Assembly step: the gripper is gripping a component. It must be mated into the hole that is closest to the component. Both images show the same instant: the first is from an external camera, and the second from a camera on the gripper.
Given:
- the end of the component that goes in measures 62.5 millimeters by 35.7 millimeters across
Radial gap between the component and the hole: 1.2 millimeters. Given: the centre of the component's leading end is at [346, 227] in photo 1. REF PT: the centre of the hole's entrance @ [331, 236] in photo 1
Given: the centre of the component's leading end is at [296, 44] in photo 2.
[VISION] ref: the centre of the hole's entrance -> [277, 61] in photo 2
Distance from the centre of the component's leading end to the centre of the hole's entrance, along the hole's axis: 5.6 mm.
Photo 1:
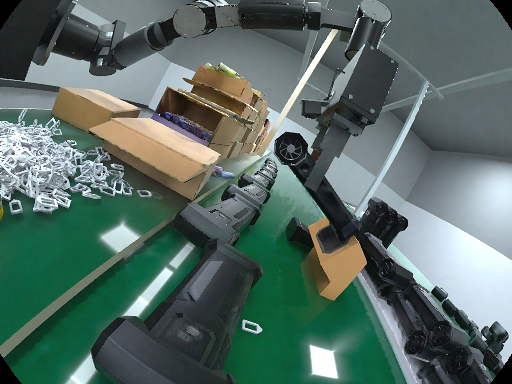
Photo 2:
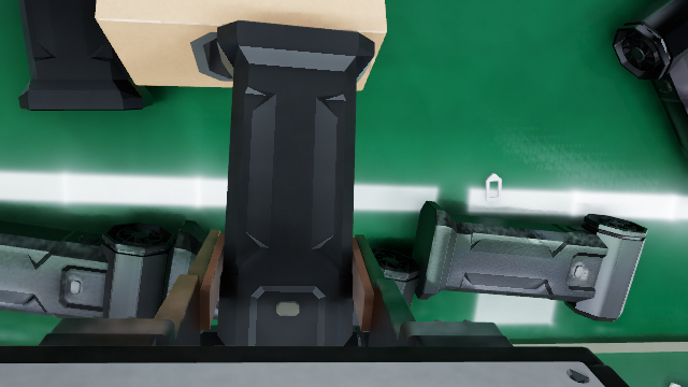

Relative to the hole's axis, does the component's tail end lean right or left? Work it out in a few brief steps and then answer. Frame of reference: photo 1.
Leading end at [346, 227]
50 mm back along its center line: [327, 200]
If it were straight, that would be at [332, 198]
The difference has a component of 4.9 px left
At about 0.74 px/mm, that's 4.9 / 0.74 = 6.6 mm
Its tail end leans asin(6.6 / 50) = 8° that way, so its leading end points right
Final answer: left

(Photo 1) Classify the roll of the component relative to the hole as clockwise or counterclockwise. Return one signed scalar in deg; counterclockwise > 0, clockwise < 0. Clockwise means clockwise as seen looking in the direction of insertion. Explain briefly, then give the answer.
Across its leading end, its midline runs from [336, 234] to [356, 220]
Matched to the hole, that would run from [336, 234] to [356, 220]
So it's rolled about 0°
Final answer: 0

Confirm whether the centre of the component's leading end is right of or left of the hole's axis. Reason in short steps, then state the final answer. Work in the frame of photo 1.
Leading end at [346, 227], hole at [331, 236]
Gap along the axis ≈ 5.6 mm
Pushed straight in, it lands at [347, 230]
Its miss has a component of 16.9 px right
Scale that way ≈ 0.69 px/mm
Offset = 16.9 / 0.69 = 24.5 mm
Final answer: right

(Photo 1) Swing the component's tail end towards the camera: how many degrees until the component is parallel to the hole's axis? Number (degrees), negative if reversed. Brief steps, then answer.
If it were straight, the component would be seen about 60° from end-on
It's seen about 62° from end-on
Its tail end leans 62 - 60 = 2° farther from the camera, so its leading end points closer to the camera
Final answer: 2

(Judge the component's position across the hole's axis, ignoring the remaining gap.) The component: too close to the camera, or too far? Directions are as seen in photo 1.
Too close
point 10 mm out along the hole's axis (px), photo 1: [329, 231]
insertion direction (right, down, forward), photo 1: [0.52, 0.84, 0.17]
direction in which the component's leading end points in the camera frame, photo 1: [0.62, 0.78, 0.09]
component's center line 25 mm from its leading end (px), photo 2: [294, 102]
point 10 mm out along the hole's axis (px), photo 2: [277, 80]
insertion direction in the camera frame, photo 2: [-0.05, -0.97, 0.23]
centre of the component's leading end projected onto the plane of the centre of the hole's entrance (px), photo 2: [296, 32]

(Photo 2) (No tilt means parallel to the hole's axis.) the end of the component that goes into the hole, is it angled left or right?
right
